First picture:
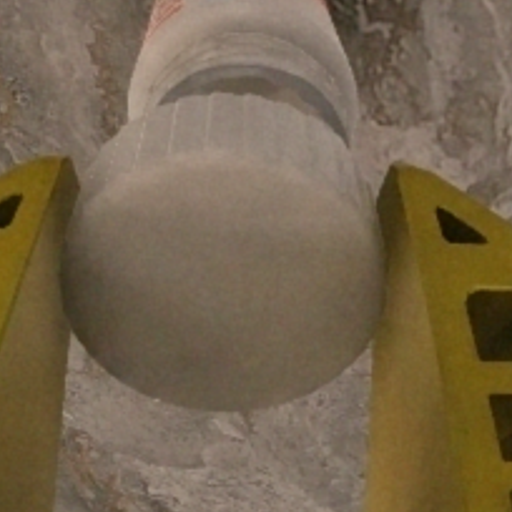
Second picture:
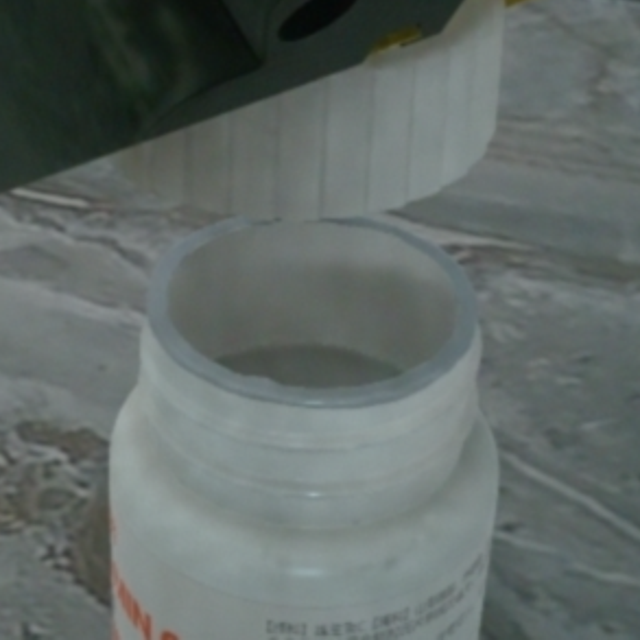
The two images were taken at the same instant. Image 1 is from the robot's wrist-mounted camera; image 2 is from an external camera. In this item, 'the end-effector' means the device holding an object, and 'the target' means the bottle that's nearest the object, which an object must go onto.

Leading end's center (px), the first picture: (225, 231)
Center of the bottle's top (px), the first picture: (244, 165)
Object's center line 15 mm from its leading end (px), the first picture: (222, 298)
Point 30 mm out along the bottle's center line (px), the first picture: (245, 272)
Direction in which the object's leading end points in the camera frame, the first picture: [0.14, -0.46, 0.88]
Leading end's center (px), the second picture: (286, 106)
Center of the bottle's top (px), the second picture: (311, 296)
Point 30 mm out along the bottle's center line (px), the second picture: (324, 48)
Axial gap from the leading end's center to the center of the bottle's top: 23 mm
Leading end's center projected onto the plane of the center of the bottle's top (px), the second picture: (278, 296)
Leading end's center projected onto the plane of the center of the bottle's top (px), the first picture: (227, 153)

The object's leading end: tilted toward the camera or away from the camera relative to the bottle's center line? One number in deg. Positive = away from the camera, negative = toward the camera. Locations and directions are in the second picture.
1

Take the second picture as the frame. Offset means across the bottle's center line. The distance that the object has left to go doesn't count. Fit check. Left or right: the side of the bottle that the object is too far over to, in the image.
Left

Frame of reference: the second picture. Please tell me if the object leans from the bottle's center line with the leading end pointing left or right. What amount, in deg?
0°
